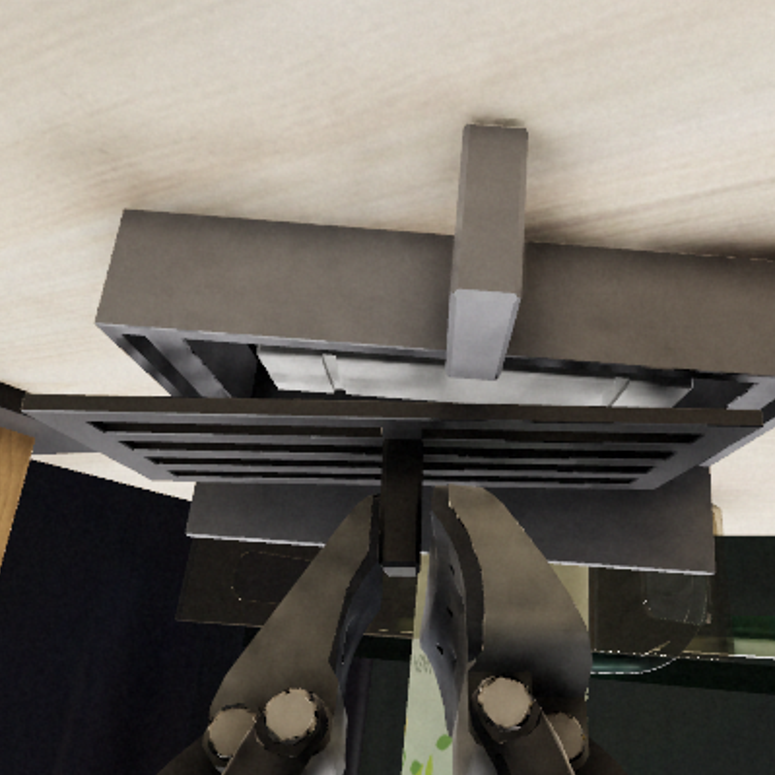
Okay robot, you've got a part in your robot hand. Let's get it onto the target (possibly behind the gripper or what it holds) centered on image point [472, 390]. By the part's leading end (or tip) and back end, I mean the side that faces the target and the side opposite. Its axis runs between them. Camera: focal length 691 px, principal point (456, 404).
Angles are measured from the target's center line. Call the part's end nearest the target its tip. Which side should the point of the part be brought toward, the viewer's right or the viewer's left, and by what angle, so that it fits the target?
The viewer's right, 4°
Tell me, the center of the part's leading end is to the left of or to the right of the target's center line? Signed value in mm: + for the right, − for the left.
-14
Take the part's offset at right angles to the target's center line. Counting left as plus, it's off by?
14 mm
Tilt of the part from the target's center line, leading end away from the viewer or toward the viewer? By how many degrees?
toward, 1°
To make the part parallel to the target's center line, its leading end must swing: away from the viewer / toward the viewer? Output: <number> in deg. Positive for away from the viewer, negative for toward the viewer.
1
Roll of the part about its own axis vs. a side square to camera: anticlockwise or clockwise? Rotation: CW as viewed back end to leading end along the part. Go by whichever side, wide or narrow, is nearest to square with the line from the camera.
anticlockwise
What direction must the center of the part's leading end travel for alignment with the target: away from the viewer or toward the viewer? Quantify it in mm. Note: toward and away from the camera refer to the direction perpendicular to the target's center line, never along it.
away, 3 mm
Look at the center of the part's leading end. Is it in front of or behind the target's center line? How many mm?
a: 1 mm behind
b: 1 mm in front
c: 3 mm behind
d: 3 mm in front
d
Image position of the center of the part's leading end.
(405, 443)
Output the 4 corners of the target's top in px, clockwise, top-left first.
(334, 361), (617, 383), (593, 415), (346, 395)
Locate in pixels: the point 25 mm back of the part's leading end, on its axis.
(401, 559)
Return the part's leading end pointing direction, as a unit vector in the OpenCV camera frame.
[0.01, -0.95, 0.30]
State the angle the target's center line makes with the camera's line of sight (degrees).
70°
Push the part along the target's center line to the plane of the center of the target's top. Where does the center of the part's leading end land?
(411, 380)
